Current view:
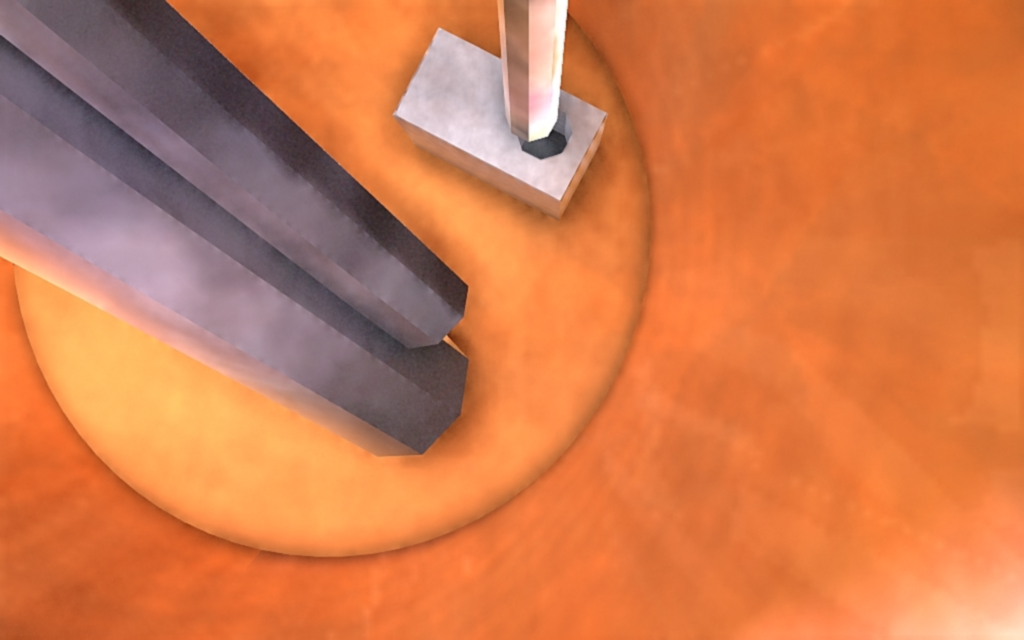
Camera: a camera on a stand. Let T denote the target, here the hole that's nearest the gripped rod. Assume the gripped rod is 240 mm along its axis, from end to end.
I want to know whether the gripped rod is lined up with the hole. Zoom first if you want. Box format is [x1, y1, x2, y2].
[410, 0, 620, 210]
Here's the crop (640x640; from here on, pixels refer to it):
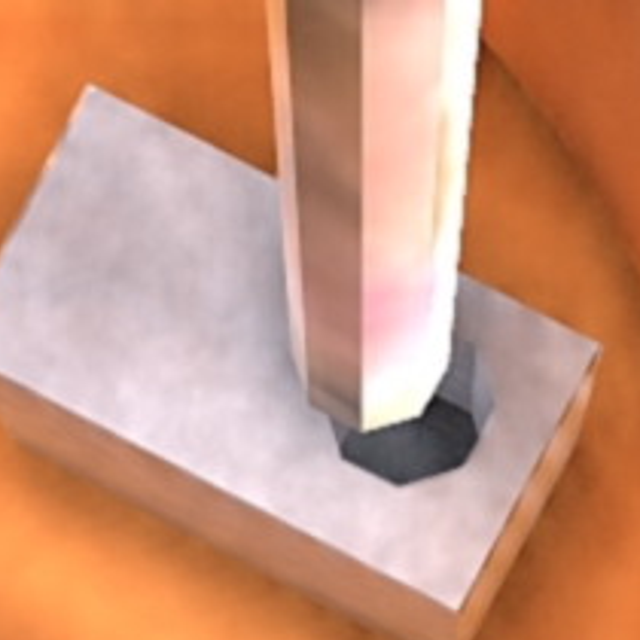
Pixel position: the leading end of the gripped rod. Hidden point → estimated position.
[370, 359]
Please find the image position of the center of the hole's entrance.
[408, 401]
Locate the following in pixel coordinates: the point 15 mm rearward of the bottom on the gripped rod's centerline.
[365, 249]
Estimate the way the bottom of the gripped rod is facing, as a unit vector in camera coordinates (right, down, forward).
[0.05, 0.14, 0.99]
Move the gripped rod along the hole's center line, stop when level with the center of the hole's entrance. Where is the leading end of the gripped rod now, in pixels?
[370, 366]
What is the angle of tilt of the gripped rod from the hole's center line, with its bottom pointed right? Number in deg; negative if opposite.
-1
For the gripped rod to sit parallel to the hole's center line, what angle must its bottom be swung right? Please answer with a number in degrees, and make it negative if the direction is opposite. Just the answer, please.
1
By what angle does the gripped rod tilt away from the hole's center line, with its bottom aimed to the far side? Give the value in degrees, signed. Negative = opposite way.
-8
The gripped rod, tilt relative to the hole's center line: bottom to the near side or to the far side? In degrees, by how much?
8° to the near side
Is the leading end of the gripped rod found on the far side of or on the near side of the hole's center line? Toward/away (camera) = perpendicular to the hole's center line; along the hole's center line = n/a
Far side
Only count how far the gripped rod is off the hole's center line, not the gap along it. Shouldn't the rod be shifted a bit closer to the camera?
Yes
